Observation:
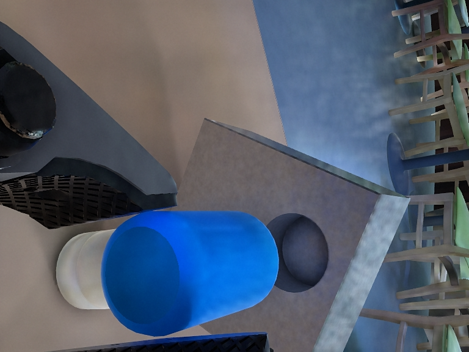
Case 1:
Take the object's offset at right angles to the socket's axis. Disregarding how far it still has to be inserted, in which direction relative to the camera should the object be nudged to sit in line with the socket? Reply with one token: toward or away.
away

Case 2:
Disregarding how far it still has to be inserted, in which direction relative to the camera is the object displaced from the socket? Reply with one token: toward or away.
toward

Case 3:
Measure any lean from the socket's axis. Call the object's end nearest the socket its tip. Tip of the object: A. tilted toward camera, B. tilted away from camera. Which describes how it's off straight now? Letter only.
B
